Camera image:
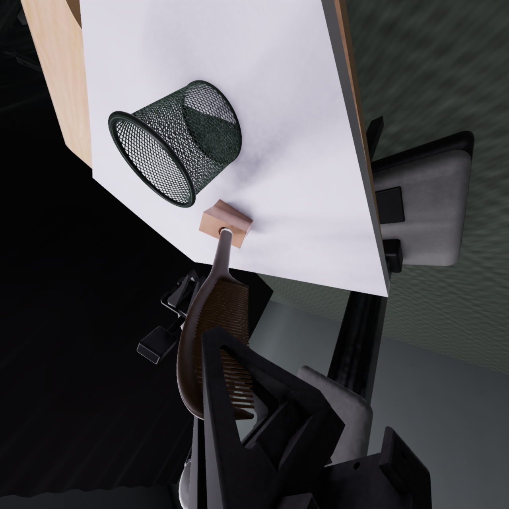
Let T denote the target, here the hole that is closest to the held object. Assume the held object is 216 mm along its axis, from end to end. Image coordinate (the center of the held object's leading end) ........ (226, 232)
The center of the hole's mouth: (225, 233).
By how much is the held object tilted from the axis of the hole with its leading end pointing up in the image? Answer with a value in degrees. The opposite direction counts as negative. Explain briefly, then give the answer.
Leading end at (226, 232)
50 mm back along its center line: (223, 248)
If it were straight, that would be at (216, 245)
The difference has a component of 2.8 px down in the image
At about 0.68 px/mm, that's 2.8 / 0.68 = 4.1 mm
Its back end leans asin(4.1 / 50) = 5° that way, so its leading end points up in the image
Answer: +5

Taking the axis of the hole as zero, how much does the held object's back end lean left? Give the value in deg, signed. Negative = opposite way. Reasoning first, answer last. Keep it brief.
Leading end at (226, 232)
50 mm back along its center line: (223, 248)
If it were straight, that would be at (216, 245)
The difference has a component of 7.2 px right
At about 0.72 px/mm, that's 7.2 / 0.72 = 10.0 mm
Its back end leans asin(10.0 / 50) = 12° that way, so its leading end points left
Answer: -12

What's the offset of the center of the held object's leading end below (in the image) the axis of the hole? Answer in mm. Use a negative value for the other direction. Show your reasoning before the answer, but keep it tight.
Leading end at (226, 232), hole at (225, 233)
Gap along the axis ≈ 11.8 mm
Pushed straight in, it lands at (229, 229)
Its miss has a component of 3.7 px up in the image
Scale that way ≈ 0.57 px/mm
Offset = 3.7 / 0.57 = 6.5 mm
Answer: -6.5
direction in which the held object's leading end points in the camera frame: [-0.06, -0.55, 0.84]
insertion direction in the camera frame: [0.14, -0.47, 0.87]
